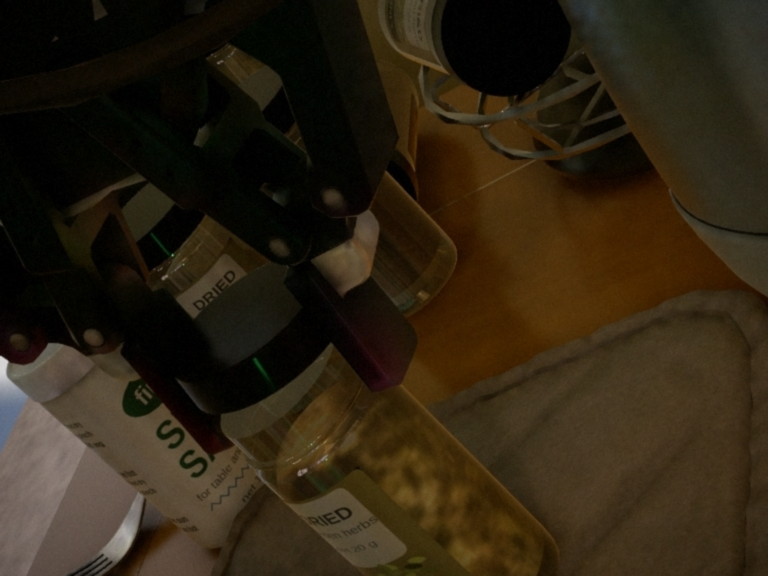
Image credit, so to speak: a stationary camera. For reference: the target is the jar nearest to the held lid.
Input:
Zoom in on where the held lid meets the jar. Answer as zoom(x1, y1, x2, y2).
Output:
zoom(100, 180, 400, 480)
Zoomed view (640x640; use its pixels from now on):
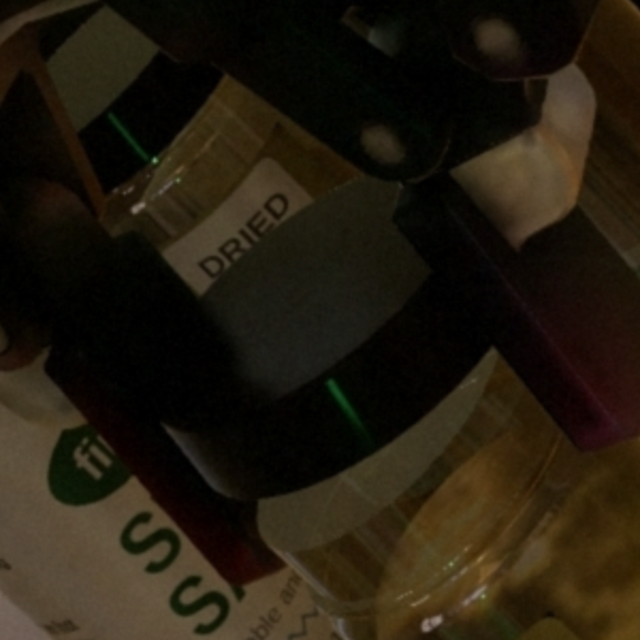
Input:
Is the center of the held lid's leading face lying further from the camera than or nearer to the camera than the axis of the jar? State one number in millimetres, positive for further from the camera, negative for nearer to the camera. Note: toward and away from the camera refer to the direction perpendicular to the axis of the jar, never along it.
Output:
2
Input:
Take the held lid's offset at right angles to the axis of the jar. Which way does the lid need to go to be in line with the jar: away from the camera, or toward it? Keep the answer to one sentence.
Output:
It needs to go toward the camera.
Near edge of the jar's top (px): (425, 471)
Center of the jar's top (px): (376, 423)
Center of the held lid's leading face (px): (364, 360)
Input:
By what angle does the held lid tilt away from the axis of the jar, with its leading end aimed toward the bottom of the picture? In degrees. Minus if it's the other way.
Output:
7
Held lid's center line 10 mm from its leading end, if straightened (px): (303, 301)
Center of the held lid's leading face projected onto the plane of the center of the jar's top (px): (397, 392)
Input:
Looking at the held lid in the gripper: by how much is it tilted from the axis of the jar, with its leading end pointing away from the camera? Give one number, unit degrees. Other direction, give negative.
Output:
1
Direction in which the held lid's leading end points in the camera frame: [0.54, 0.73, 0.42]
